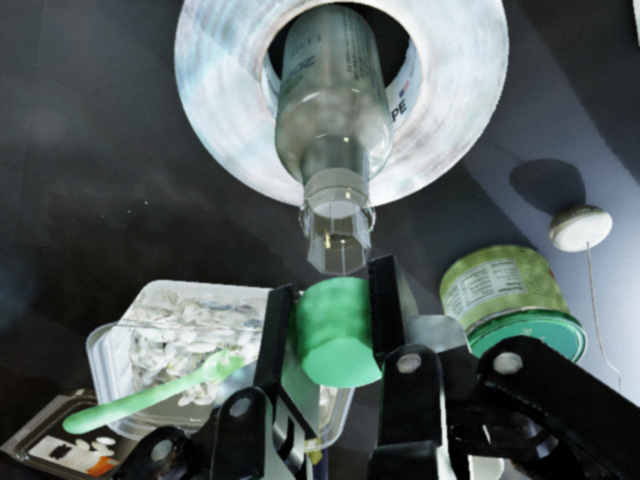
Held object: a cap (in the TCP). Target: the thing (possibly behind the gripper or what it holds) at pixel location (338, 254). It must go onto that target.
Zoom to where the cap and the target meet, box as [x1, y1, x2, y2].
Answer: [260, 170, 500, 410]
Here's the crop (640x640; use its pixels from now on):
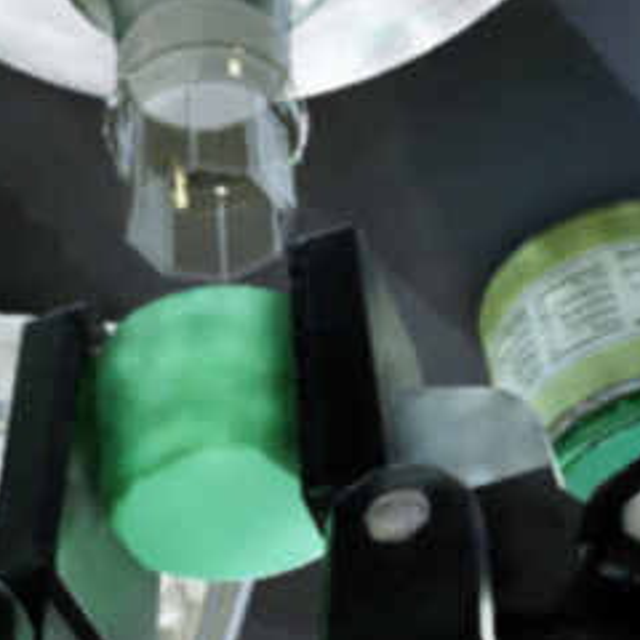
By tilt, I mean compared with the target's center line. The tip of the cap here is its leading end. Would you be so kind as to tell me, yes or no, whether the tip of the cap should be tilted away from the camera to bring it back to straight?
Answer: Yes
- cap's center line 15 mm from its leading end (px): x=230, y=485
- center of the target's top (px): x=209, y=224
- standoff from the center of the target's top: 24.9 mm
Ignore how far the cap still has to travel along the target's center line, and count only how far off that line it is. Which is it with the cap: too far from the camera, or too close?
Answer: Too close to the camera, 3.6 mm.
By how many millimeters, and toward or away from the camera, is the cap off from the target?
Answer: 3.6 mm toward the camera.
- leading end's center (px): x=217, y=364
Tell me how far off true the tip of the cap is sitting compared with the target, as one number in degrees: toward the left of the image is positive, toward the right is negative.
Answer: 3°
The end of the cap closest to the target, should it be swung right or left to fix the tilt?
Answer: It should be swung right.
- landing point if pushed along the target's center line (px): x=210, y=202
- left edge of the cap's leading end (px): x=96, y=373
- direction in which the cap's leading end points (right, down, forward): [-0.05, -0.70, 0.71]
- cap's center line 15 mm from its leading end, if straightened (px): x=222, y=482
